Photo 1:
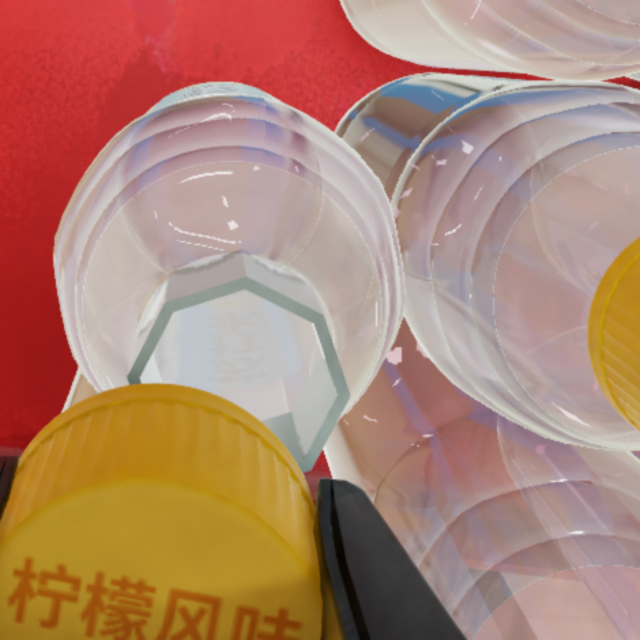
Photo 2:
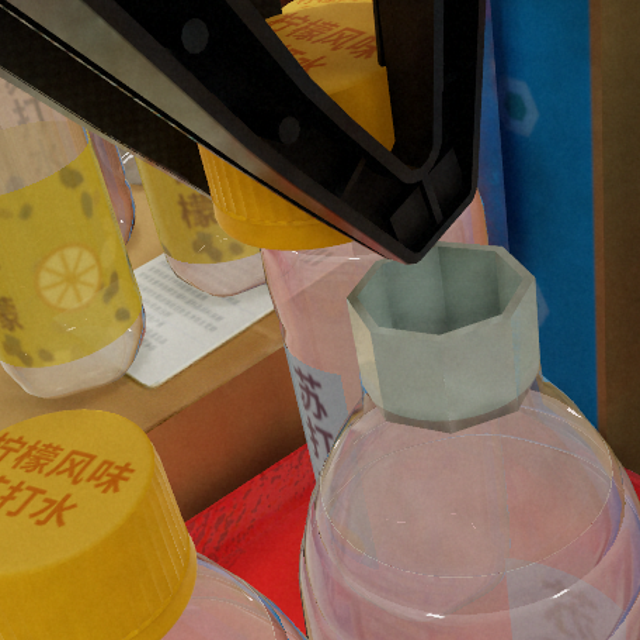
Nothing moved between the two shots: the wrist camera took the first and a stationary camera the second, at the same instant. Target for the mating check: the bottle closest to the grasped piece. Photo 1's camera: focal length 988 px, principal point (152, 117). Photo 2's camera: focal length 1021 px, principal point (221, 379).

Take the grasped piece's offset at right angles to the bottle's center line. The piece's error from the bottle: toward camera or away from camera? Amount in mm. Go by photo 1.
Away from camera, 8.9 mm.
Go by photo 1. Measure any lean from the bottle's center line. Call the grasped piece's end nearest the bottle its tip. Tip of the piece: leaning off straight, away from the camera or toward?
Toward
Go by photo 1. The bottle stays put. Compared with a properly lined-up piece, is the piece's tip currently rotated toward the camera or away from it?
The tip is rotated 2° toward the camera.
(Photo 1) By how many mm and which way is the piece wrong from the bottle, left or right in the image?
8.4 mm left
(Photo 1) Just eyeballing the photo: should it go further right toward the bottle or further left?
It should go further right.
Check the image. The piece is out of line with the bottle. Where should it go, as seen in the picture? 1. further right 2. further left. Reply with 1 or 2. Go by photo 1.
1
